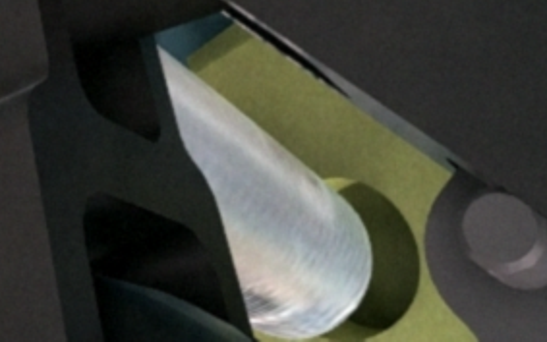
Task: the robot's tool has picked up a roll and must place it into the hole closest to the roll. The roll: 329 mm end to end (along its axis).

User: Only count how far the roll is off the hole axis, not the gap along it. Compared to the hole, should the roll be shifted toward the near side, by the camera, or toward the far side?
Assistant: Toward the near side, 4 mm.
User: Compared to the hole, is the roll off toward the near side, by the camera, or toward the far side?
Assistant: Toward the far side, 4 mm.
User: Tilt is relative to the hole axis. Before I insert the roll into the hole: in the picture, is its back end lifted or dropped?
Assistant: Lifted
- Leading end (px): [299, 261]
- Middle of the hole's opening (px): [338, 259]
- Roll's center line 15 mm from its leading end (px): [271, 244]
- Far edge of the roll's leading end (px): [230, 269]
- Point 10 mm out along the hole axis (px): [323, 261]
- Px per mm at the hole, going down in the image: 4.5
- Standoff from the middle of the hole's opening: 14 mm
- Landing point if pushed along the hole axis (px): [321, 258]
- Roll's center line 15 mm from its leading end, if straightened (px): [272, 264]
